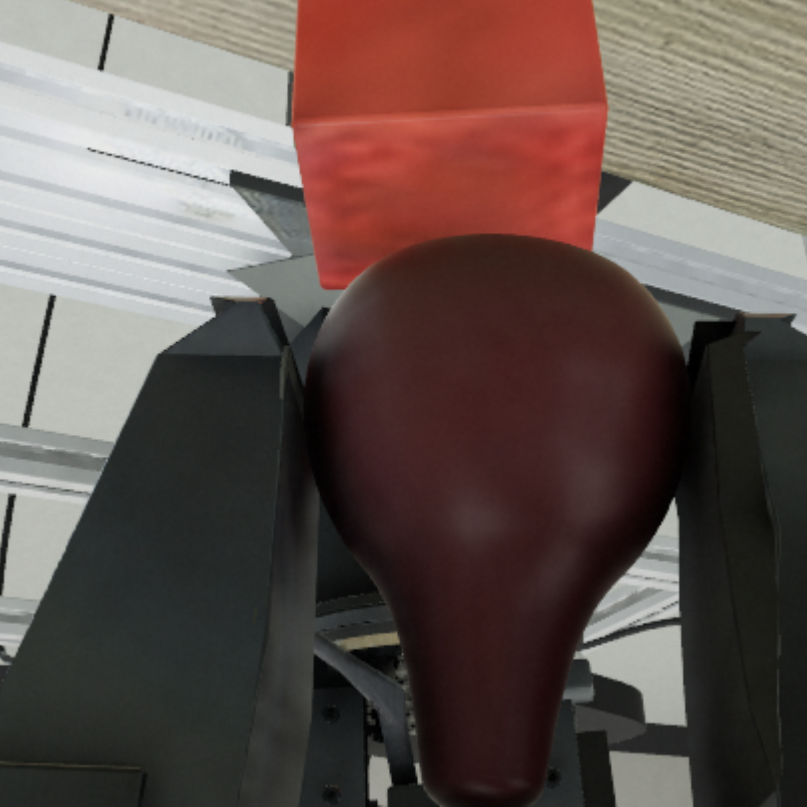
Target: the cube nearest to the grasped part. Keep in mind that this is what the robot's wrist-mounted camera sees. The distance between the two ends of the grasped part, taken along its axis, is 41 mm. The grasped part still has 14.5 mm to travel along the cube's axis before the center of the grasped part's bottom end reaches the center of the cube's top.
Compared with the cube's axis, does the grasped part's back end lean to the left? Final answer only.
Yes

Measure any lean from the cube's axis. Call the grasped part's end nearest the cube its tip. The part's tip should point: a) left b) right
a

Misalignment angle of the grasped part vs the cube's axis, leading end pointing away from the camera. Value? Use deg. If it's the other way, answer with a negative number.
-1

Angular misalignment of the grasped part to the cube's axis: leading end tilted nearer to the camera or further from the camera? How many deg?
1° nearer

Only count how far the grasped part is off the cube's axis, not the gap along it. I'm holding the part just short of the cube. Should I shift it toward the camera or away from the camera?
I should shift it away from the camera.

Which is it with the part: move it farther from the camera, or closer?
Move it farther from the camera, 3.9 mm.
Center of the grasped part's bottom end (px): (499, 317)
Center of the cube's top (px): (454, 213)
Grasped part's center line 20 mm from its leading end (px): (491, 533)
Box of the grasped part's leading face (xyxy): [336, 227, 664, 389]
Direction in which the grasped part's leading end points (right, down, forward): [0.06, -0.83, 0.55]
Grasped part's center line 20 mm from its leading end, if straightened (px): (514, 532)
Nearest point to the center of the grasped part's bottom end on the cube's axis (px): (460, 341)
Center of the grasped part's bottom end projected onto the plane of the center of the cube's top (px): (490, 187)
